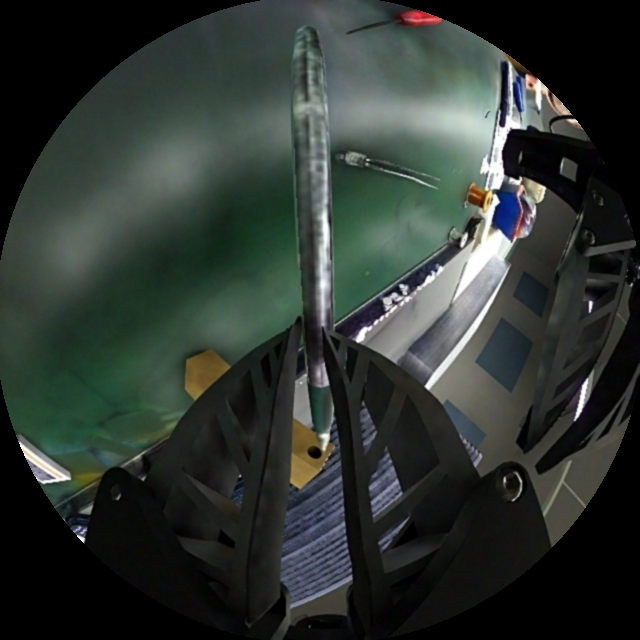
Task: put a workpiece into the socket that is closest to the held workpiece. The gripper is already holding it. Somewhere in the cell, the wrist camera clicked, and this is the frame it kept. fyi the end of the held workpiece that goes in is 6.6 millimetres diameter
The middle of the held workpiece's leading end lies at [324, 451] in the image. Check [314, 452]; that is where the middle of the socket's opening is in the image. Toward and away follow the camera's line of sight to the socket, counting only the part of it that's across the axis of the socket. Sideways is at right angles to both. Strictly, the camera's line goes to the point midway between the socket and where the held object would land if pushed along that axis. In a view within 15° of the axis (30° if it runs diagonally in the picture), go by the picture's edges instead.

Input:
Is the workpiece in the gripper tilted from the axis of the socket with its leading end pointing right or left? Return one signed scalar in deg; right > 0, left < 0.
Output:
21
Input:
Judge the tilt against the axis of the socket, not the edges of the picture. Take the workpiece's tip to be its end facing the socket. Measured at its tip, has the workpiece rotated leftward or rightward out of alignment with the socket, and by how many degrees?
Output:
Rightward, 21°
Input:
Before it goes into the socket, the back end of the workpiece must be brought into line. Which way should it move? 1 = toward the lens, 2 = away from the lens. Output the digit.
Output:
2
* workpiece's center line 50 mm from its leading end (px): [320, 386]
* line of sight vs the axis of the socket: 37 deg
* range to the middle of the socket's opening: 13.0 cm
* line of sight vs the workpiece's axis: 31 deg
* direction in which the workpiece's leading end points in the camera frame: [0.04, 0.90, 0.43]
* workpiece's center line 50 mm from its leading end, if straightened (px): [374, 392]
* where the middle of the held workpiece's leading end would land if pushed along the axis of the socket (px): [321, 454]
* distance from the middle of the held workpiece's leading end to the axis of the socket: 4.2 mm
